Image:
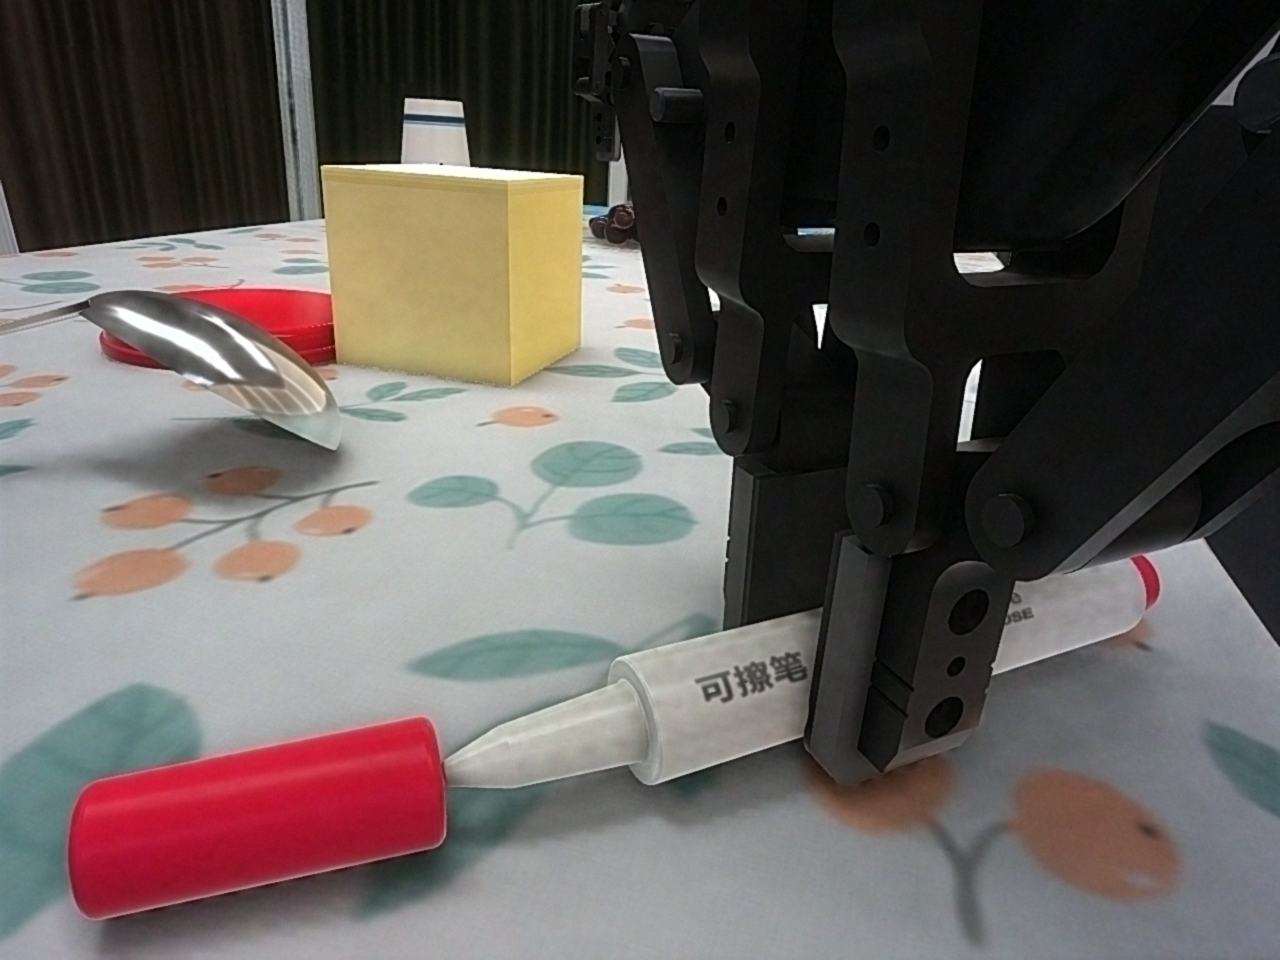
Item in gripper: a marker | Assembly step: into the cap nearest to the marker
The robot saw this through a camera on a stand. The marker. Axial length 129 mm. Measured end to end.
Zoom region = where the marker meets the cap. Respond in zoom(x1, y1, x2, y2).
zoom(370, 650, 660, 940)
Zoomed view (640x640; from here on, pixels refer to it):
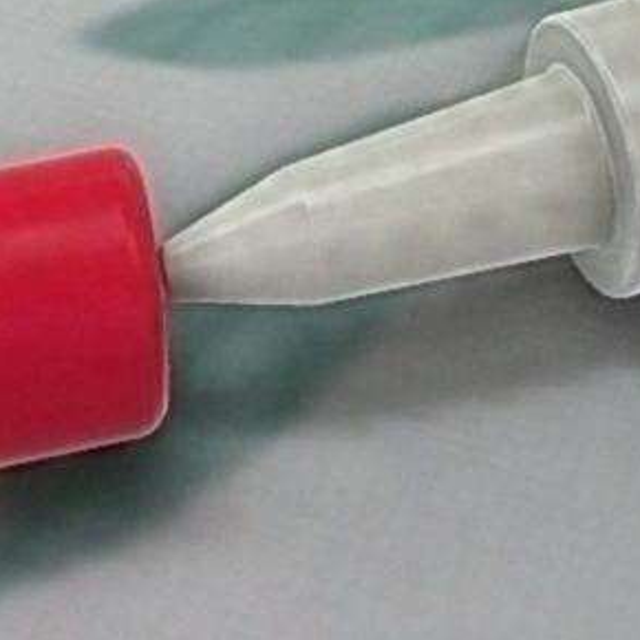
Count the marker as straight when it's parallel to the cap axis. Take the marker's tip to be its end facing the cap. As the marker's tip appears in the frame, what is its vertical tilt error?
Tip tilted down
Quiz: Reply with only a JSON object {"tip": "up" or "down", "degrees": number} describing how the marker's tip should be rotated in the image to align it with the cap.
{"tip": "up", "degrees": 4}
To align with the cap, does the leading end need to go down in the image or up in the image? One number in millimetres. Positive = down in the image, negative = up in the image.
0
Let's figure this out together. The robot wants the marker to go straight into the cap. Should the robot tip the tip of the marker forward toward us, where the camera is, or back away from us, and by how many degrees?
Back away from us, 2 degrees.
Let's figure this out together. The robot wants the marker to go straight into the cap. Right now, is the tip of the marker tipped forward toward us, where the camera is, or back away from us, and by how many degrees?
Forward toward us, 2 degrees.
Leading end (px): (162, 274)
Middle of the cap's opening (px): (149, 283)
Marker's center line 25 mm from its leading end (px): (563, 160)
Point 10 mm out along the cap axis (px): (324, 247)
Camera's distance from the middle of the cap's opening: 11.4 cm
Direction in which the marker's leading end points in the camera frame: [-0.90, 0.14, -0.40]
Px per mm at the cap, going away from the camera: 1.5
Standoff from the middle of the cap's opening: 1 mm
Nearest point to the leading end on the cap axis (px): (163, 280)
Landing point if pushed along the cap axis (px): (148, 276)
